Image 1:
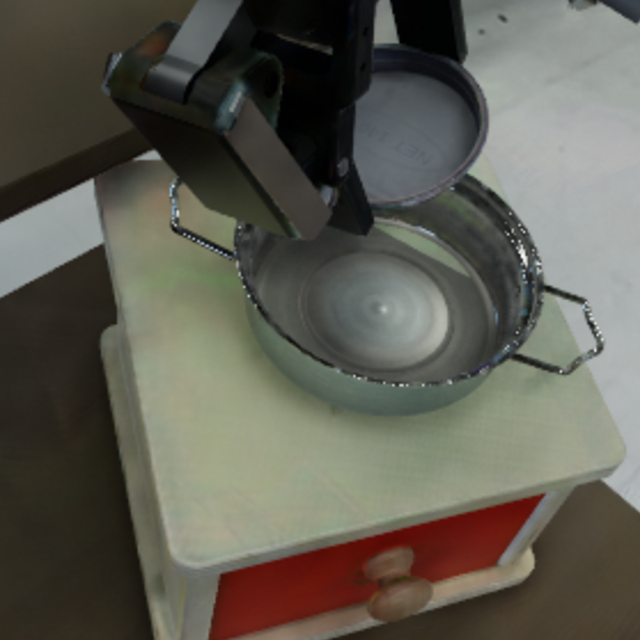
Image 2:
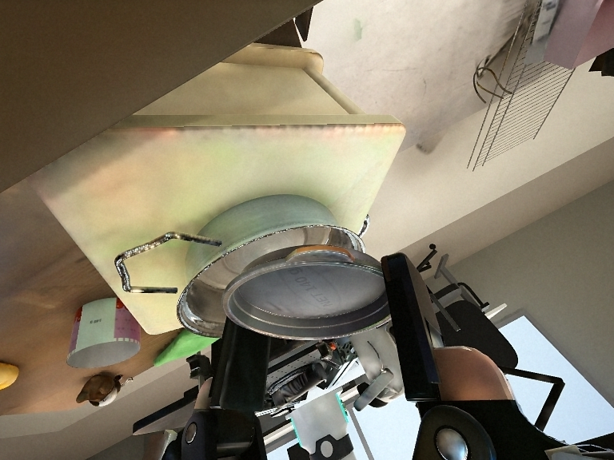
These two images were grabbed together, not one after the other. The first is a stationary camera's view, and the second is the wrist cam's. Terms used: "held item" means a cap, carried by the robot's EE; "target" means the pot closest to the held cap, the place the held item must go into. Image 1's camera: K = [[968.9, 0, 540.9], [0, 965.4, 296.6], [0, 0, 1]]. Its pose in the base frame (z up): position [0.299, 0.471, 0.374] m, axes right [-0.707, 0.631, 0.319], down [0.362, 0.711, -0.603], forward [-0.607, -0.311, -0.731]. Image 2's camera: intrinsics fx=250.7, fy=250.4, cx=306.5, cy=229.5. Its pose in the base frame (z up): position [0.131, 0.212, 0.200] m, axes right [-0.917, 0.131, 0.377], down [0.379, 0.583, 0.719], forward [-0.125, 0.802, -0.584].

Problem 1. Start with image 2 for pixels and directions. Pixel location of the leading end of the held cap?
(312,289)

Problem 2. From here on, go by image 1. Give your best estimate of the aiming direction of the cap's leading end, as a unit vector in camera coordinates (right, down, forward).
[0.00, 0.50, 0.87]

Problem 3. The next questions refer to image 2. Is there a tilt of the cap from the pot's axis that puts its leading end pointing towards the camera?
no

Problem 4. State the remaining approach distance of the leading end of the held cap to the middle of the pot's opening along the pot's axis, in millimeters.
19.0 mm

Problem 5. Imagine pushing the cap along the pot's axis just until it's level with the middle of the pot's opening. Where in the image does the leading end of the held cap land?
(296,252)

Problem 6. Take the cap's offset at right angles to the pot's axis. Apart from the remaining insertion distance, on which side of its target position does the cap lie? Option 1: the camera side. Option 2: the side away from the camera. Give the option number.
1

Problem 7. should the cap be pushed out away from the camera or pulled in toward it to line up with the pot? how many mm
pushed out away from the camera, 30.6 mm

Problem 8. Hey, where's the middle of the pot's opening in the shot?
(282,291)

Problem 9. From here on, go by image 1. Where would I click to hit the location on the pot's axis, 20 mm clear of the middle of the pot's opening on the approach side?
(410,213)

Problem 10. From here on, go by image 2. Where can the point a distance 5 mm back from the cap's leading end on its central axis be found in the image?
(313,300)

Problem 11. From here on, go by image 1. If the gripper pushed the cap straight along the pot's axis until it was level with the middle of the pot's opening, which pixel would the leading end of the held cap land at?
(376,178)

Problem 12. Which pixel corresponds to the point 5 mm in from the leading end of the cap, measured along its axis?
(385,128)

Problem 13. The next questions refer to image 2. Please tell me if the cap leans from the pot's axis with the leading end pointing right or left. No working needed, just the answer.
right

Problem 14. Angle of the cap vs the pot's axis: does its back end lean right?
no

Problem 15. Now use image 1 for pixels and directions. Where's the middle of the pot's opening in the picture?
(397,254)

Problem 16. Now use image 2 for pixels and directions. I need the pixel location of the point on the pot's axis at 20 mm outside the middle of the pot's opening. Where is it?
(295,327)

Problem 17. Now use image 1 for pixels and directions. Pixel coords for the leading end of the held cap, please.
(387,138)

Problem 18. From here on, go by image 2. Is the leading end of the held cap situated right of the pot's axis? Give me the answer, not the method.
yes

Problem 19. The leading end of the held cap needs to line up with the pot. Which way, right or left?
left
